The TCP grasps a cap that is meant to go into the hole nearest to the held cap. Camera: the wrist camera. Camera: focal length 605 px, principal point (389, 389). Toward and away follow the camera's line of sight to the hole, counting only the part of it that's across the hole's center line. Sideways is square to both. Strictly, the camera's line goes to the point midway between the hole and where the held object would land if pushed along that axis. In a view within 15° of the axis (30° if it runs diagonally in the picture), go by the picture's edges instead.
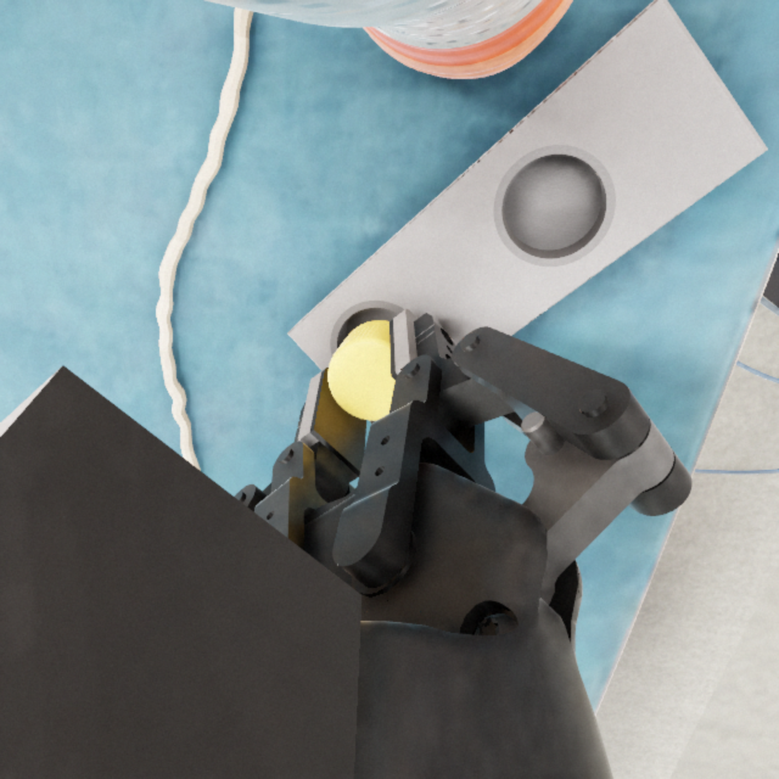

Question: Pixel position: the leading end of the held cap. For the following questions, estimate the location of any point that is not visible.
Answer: (381, 361)

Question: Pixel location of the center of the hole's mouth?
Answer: (378, 349)

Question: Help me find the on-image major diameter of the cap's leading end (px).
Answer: 84

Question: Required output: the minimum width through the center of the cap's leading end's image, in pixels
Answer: 78

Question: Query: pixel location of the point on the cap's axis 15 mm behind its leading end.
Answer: (373, 375)

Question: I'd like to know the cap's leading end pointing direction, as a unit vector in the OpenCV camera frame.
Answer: [0.17, -0.36, 0.92]

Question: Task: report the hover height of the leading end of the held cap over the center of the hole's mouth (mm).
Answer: 3

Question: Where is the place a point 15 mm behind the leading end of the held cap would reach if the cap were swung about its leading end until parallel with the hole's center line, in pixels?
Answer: (371, 378)

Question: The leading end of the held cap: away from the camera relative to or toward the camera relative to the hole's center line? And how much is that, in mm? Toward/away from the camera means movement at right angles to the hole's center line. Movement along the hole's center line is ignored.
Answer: 2 mm away

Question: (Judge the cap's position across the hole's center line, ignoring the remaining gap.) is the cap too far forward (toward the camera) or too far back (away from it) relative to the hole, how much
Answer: too far back, 2 mm

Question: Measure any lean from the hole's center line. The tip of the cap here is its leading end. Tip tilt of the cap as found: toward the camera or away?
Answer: As found, the tip is tilted 4° away from the camera.

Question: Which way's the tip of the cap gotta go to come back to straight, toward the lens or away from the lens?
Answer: Toward
